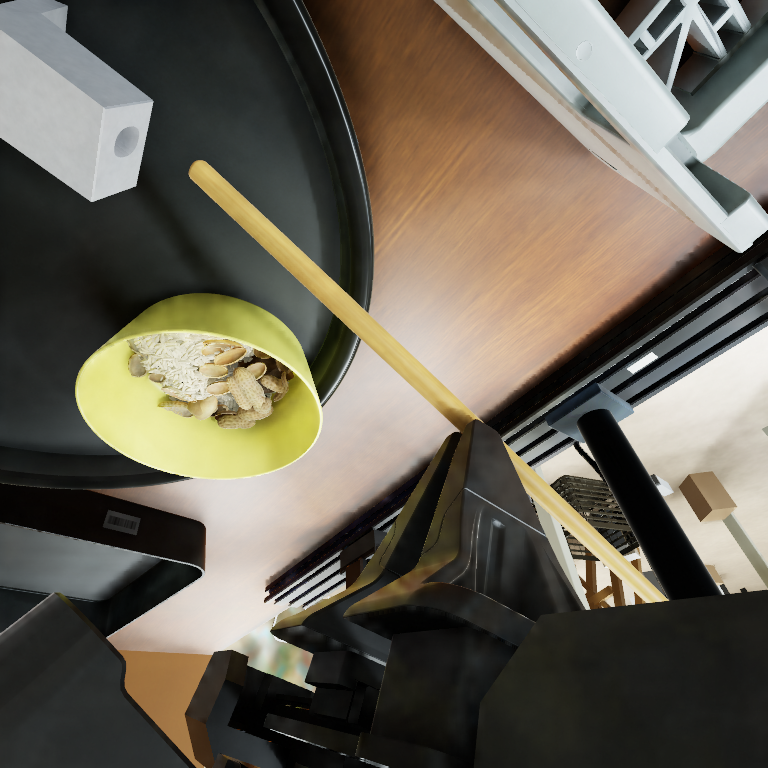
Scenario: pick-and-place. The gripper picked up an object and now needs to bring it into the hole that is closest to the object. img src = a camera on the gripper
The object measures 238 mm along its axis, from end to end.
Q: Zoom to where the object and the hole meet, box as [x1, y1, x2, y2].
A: [70, 20, 280, 230]
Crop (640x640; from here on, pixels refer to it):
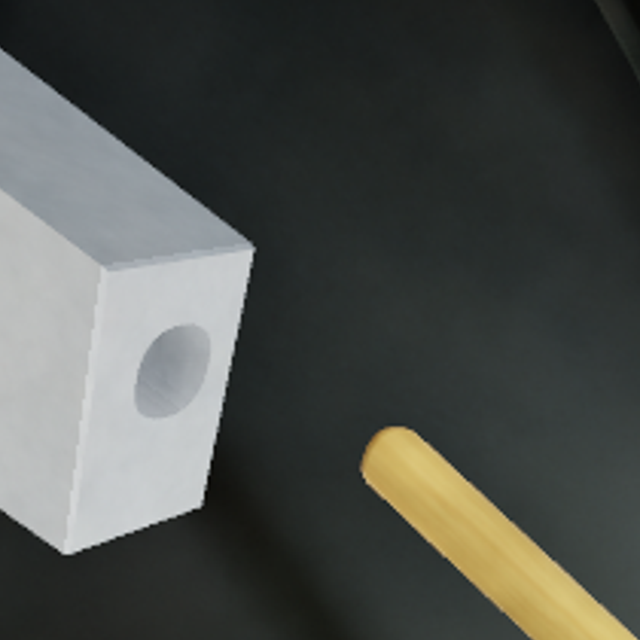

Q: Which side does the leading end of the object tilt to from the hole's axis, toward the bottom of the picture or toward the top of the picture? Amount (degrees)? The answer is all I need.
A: 6 degrees up

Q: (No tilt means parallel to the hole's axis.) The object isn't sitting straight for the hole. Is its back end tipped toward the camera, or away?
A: Toward

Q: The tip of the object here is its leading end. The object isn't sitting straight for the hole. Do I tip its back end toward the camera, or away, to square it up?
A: Away

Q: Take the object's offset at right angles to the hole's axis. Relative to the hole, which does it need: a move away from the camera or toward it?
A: away

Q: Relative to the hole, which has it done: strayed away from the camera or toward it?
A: toward

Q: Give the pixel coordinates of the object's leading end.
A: [382, 449]

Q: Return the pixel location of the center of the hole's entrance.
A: [173, 372]

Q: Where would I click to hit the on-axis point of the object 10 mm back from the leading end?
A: [454, 517]

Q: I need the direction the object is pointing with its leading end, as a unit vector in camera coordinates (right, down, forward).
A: [-0.73, -0.68, -0.06]

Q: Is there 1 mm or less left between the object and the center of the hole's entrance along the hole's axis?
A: no

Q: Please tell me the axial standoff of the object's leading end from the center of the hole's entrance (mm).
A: 21.8

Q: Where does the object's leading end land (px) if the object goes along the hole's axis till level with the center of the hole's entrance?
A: [193, 306]

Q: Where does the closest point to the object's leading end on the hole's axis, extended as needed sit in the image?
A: [357, 510]
